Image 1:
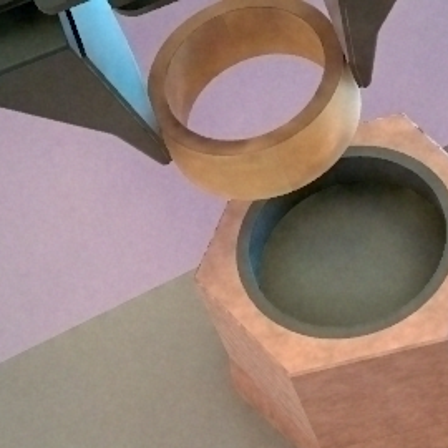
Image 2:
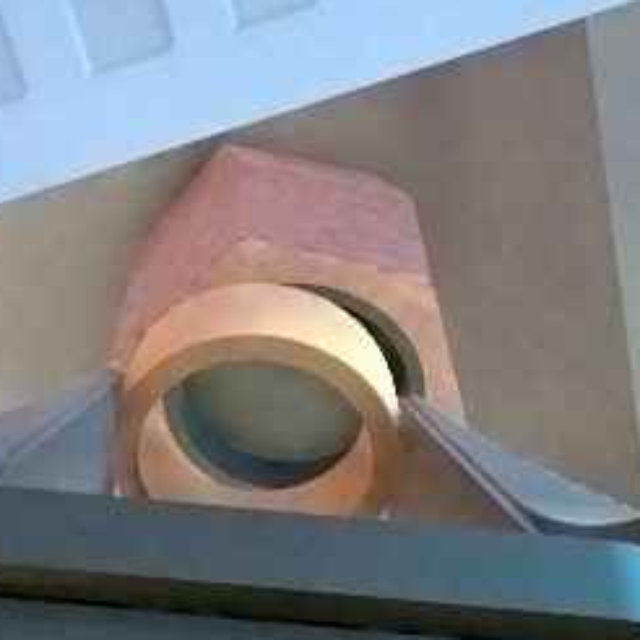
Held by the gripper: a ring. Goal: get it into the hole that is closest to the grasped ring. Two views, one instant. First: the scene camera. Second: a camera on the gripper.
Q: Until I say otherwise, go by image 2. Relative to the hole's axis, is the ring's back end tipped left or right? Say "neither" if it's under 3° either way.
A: neither
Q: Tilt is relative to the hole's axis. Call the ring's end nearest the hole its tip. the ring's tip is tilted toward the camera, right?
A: no
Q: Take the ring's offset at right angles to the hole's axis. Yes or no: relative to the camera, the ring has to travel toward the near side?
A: No
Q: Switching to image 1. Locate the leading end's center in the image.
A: (264, 118)
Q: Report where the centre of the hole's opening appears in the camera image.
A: (347, 240)
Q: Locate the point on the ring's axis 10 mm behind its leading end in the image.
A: (251, 89)
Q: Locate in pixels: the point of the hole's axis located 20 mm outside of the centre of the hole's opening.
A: (328, 188)
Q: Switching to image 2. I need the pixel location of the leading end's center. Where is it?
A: (259, 403)
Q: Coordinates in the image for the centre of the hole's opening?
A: (293, 400)
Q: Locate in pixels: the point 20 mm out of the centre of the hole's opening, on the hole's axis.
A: (294, 467)
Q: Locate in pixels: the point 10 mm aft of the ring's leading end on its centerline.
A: (256, 440)
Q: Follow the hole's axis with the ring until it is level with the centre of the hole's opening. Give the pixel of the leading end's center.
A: (261, 316)
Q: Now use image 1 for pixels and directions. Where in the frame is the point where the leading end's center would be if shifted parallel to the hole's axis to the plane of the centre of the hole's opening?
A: (292, 190)
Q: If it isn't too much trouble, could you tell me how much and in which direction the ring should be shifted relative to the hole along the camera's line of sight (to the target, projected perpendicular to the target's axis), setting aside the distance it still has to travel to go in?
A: 16.9 mm toward the camera
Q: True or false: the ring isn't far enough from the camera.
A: False
